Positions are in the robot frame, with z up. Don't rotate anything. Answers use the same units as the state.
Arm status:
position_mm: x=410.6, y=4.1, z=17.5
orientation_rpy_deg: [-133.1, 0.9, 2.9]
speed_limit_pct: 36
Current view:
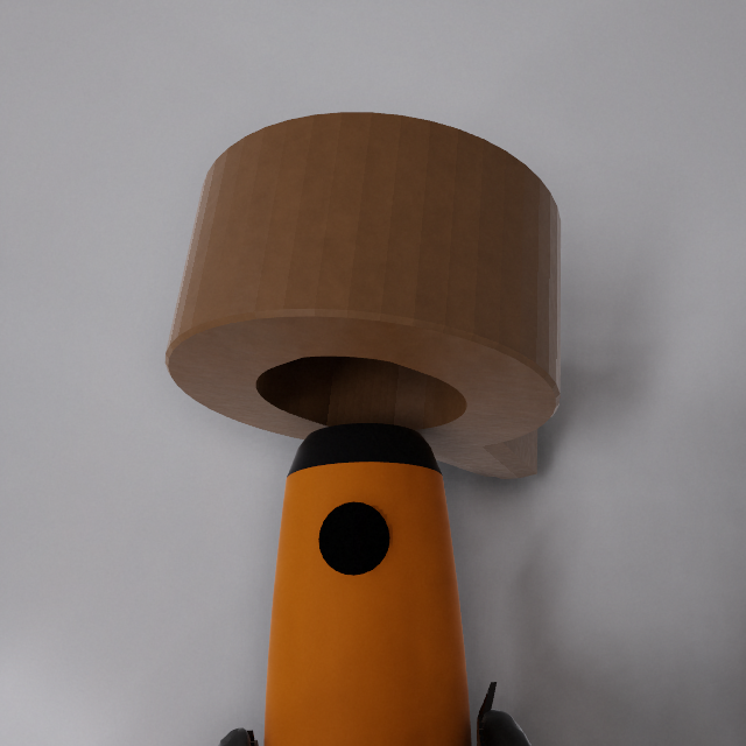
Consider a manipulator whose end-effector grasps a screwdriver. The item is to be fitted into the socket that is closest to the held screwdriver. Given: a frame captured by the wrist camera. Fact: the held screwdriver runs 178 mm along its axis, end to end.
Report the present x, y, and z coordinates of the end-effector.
x=410.6, y=4.1, z=17.5
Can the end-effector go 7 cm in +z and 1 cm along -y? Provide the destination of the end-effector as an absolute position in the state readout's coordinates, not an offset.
x=410.6, y=-5.9, z=87.5
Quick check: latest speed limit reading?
36%
